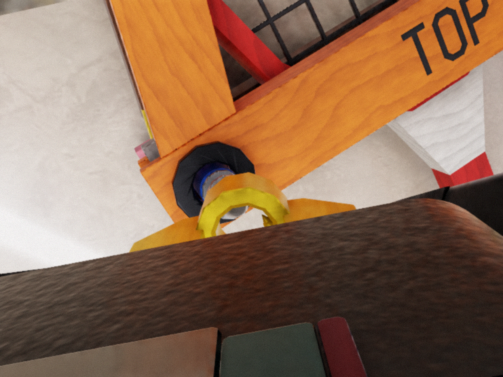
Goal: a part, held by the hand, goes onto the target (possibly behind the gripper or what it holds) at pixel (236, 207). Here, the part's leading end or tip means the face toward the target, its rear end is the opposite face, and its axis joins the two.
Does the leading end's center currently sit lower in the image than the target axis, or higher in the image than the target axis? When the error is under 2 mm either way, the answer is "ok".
ok

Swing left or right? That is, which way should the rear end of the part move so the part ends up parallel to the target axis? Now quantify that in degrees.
Right, 16°

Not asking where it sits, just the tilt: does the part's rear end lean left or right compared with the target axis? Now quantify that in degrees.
Left, 16°

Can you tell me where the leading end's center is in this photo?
(245, 215)

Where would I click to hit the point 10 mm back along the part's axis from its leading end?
(245, 229)

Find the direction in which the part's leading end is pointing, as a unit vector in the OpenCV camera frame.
[-0.01, -0.27, 0.96]

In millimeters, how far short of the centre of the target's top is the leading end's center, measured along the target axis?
8.7 mm

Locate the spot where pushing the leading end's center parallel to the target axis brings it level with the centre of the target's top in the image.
(236, 205)

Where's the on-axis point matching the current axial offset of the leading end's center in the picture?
(245, 217)

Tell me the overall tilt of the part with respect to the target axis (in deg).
16°
